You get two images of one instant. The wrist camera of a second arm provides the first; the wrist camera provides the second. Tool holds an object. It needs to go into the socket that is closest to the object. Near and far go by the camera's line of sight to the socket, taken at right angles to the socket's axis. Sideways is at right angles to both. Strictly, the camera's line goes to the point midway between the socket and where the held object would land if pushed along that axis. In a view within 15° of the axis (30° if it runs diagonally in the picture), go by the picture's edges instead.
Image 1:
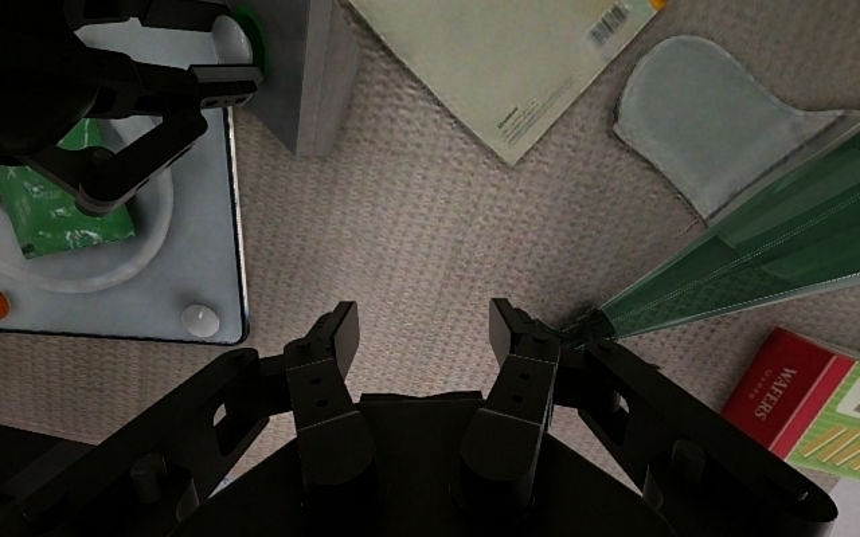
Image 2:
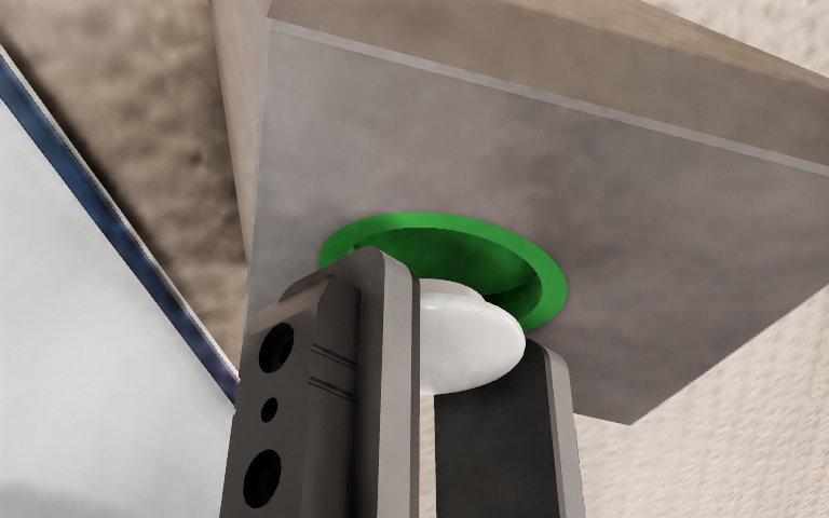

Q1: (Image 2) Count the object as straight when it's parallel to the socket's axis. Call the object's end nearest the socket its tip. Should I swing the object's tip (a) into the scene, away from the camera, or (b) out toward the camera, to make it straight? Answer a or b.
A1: b

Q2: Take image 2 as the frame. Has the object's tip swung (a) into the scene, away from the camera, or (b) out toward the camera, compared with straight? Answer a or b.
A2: a

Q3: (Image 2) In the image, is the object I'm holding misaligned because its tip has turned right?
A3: No

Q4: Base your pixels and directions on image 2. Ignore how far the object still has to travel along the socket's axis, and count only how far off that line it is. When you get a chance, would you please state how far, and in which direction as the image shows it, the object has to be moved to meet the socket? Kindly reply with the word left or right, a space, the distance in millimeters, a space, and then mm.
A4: right 1.9 mm

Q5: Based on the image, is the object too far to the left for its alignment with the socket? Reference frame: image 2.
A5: Yes

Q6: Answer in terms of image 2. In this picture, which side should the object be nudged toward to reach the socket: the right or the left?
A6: It should be nudged toward the right.

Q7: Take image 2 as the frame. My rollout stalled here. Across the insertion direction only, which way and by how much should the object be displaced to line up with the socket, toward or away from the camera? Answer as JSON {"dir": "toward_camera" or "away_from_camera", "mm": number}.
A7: {"dir": "toward_camera", "mm": 1.6}
